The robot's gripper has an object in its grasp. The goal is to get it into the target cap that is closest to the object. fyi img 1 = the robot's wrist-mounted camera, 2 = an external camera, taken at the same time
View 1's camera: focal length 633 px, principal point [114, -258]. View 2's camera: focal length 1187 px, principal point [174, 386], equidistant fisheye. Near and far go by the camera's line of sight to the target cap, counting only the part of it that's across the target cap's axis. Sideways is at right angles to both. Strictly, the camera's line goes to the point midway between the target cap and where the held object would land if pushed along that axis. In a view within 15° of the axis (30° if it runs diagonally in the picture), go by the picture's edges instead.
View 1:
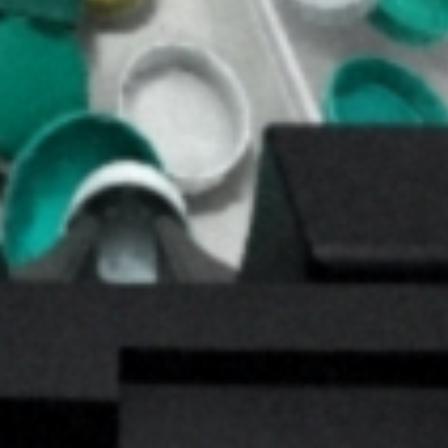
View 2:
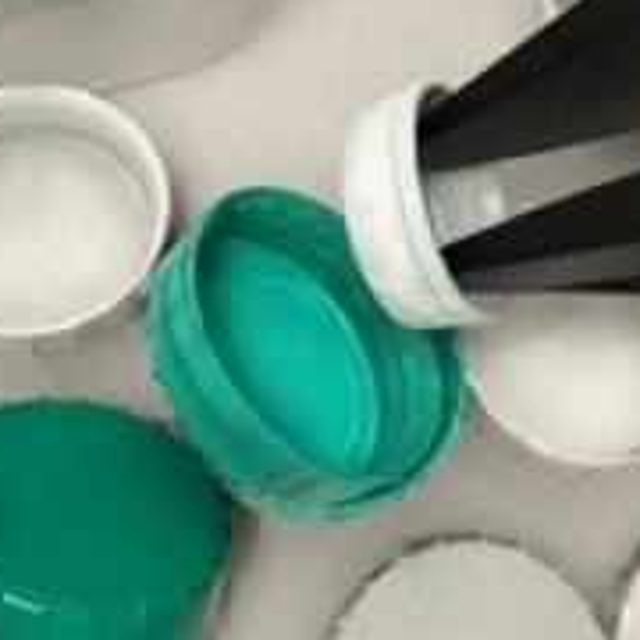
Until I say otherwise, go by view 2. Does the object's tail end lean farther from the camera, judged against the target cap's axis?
yes
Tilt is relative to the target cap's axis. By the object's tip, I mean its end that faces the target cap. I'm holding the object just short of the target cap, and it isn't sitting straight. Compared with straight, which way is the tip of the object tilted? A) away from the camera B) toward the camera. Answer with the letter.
B
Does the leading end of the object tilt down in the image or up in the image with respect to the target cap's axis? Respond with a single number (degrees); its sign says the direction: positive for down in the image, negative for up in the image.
-20
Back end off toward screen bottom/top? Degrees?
Toward screen bottom, 20°
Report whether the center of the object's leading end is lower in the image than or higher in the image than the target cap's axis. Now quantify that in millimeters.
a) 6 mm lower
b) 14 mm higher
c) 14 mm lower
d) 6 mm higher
d
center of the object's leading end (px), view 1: [128, 222]
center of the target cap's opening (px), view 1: [88, 213]
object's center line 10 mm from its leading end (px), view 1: [127, 254]
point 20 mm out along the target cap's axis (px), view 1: [106, 244]
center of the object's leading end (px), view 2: [388, 219]
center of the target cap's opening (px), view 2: [326, 327]
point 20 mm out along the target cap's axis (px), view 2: [441, 248]
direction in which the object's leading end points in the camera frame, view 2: [-0.80, 0.16, 0.57]
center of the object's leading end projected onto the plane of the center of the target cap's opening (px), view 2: [298, 284]
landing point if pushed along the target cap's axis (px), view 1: [112, 199]
